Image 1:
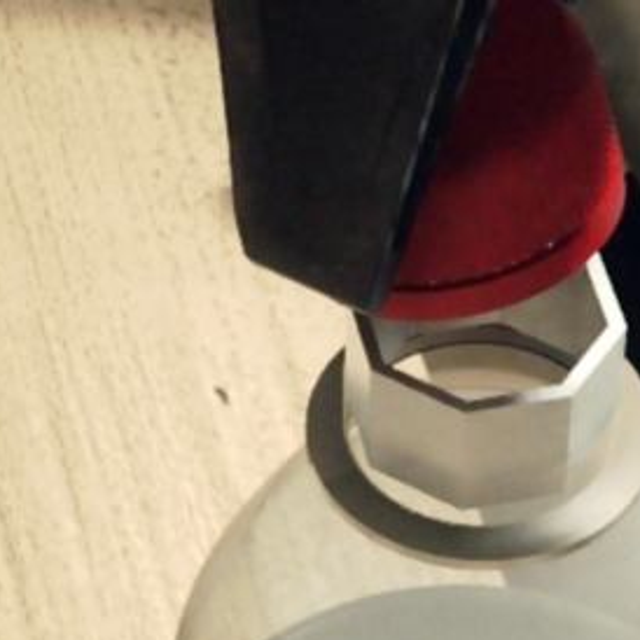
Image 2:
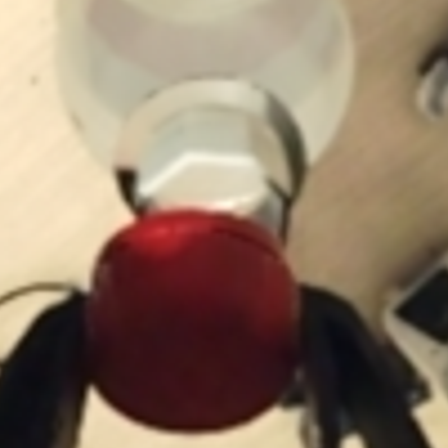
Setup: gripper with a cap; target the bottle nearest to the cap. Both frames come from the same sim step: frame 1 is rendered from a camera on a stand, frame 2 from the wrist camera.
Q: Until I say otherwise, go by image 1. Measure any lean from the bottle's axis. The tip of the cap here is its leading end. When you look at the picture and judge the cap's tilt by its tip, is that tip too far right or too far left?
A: The tip is too far right.
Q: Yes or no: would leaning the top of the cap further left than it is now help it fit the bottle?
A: no
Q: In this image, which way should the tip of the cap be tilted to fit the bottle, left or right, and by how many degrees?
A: Left, 12 degrees
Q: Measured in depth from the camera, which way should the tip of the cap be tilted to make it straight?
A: Away from the camera
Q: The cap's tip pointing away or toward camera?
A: toward
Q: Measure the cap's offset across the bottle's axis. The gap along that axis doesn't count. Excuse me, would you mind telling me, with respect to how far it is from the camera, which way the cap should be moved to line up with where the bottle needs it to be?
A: Nearer the camera
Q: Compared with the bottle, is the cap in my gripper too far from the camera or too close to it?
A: It's too far from the camera.
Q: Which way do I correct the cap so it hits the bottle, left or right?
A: right
